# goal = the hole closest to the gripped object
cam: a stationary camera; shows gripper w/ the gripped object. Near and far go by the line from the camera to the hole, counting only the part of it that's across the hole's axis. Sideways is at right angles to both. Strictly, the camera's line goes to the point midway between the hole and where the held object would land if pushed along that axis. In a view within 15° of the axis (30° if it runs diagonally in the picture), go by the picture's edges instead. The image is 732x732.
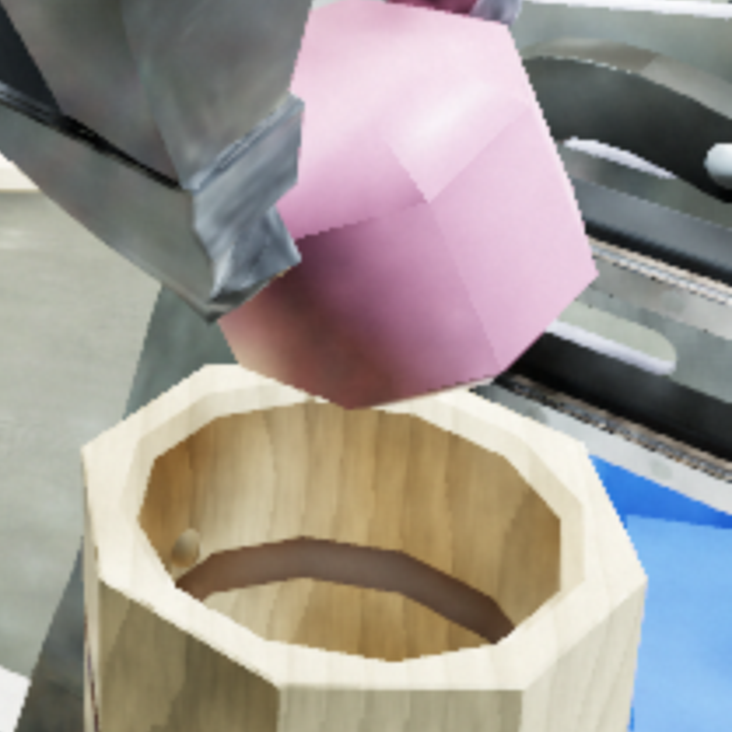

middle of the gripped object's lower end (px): x=424, y=320
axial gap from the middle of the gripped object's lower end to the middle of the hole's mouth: 18.4 mm
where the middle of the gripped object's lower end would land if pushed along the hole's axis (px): x=412, y=508
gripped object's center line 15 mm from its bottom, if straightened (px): x=434, y=154

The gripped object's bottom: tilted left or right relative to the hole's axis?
right

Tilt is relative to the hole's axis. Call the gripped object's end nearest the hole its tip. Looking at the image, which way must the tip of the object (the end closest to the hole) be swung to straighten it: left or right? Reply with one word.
left

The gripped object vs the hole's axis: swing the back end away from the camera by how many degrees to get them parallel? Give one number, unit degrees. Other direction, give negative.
8

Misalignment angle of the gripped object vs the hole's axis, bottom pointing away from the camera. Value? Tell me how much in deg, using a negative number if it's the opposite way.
8
